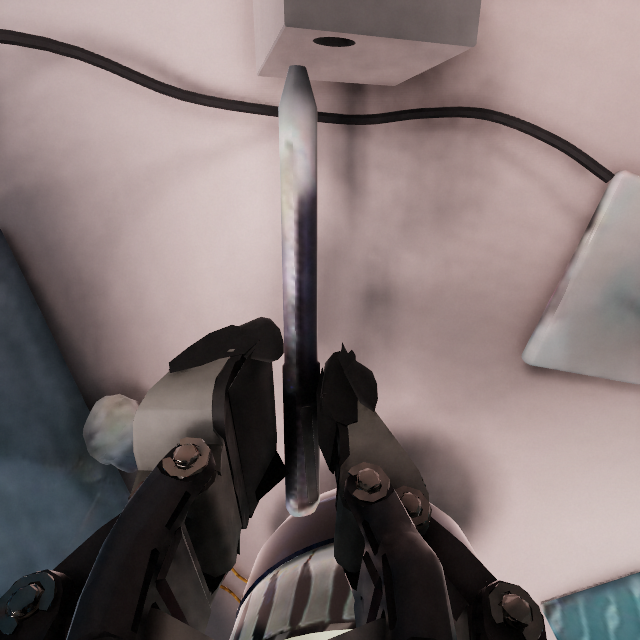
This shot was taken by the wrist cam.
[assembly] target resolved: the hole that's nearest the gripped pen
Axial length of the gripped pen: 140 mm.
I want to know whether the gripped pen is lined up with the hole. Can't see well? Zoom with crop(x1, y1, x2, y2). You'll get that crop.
crop(200, 10, 400, 210)
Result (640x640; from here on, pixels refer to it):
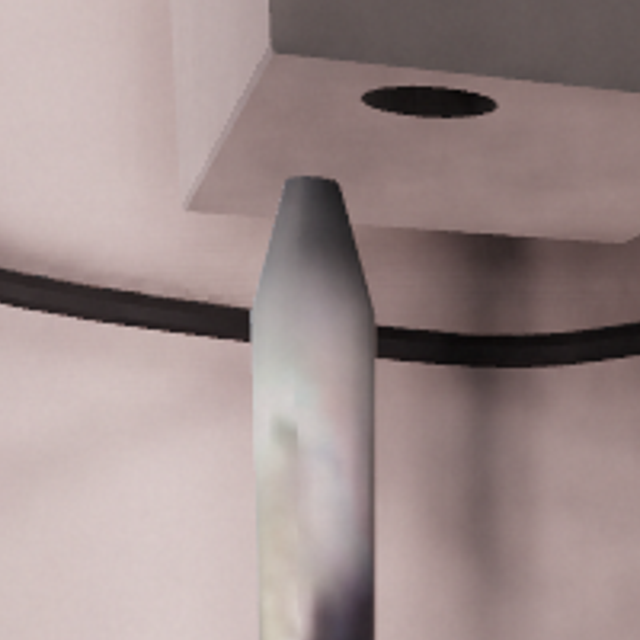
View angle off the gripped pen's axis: 70°
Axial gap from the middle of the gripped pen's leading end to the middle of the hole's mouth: 5.8 mm
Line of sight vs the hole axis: 74°
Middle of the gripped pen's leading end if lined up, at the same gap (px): [429, 183]
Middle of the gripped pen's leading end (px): [312, 182]
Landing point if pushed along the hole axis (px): [310, 101]
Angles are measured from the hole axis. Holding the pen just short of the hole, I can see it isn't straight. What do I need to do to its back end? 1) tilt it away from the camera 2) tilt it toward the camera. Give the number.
1
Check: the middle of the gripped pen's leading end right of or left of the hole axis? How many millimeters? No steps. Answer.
9.9 mm left
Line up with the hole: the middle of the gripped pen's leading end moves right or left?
Right
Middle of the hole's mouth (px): [429, 102]
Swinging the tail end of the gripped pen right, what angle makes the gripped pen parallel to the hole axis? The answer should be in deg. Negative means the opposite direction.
0
